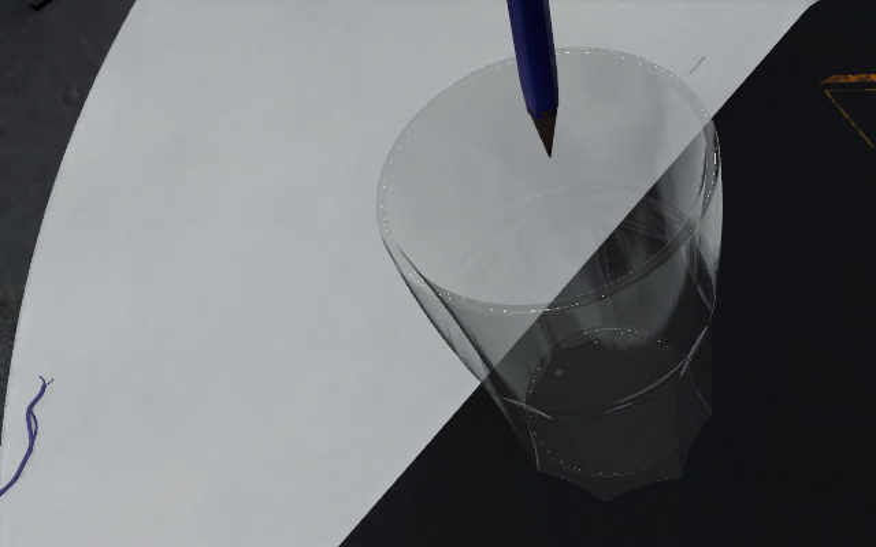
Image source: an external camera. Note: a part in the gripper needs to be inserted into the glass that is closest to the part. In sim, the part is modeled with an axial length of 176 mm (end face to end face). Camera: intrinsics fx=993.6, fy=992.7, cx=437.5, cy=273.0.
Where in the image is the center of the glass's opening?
[539, 167]
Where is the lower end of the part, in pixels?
[550, 157]
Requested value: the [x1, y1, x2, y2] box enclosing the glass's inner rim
[384, 52, 705, 302]
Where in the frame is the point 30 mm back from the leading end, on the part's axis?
[535, 52]
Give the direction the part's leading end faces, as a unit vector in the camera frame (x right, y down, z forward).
[0.19, 0.61, 0.77]
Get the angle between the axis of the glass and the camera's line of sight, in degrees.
42.8°
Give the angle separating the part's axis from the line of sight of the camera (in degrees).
44.4°
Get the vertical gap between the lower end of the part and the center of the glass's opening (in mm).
1.8 mm
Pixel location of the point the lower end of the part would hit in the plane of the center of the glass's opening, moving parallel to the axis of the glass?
[551, 162]
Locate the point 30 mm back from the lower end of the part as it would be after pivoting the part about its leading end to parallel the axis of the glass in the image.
[521, 57]
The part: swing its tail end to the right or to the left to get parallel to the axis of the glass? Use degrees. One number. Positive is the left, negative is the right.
+5.4
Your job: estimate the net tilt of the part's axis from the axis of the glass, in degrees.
5.5°
